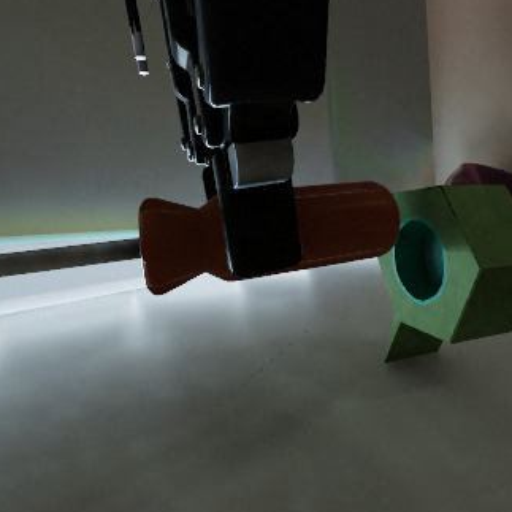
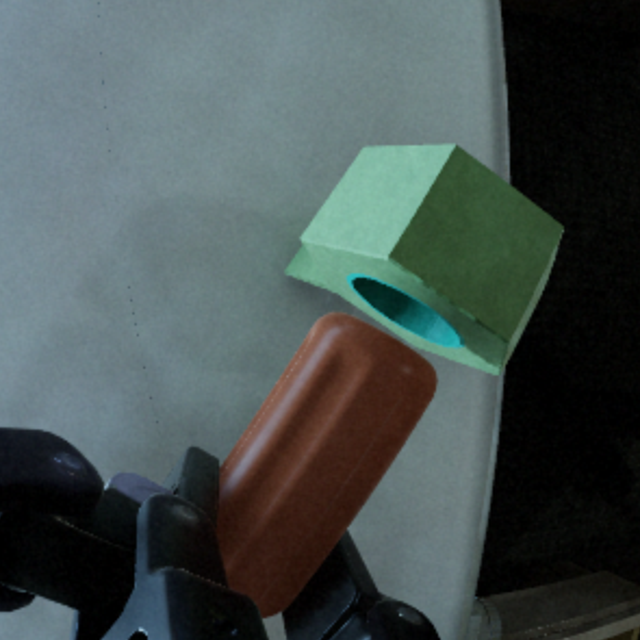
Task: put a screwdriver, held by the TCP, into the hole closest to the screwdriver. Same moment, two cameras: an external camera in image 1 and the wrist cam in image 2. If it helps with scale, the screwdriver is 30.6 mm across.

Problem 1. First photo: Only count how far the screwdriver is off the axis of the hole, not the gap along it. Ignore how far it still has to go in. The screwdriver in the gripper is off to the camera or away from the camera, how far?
Away from the camera, 3.7 mm.
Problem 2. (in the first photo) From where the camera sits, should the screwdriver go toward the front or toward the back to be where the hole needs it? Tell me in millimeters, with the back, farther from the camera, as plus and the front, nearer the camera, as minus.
-3.7 mm
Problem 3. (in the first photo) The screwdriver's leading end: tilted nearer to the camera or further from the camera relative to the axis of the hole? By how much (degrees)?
2° further
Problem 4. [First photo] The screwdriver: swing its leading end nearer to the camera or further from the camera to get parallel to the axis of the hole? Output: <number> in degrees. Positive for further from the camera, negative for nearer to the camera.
-2
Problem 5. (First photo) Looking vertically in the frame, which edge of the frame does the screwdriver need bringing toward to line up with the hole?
The bottom edge
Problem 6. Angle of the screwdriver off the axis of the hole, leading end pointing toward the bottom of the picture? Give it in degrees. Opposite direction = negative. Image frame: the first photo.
-4
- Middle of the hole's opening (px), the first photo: (416, 259)
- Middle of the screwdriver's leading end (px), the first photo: (382, 217)
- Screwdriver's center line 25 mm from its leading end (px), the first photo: (326, 224)
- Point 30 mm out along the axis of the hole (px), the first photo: (349, 266)
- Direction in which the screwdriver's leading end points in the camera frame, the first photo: [0.92, -0.09, 0.38]
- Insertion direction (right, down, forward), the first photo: [0.94, -0.03, 0.34]
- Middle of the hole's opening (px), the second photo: (404, 312)
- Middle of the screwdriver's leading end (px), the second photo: (386, 339)
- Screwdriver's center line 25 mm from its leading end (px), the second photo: (324, 436)
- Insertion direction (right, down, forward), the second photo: [0.55, -0.77, 0.32]
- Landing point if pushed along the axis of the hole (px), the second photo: (413, 295)
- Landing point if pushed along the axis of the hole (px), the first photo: (406, 216)
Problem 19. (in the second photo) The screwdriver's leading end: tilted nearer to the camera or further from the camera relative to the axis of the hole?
Nearer
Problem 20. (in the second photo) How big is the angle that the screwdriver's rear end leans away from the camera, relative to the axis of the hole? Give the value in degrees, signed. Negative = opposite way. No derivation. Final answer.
4
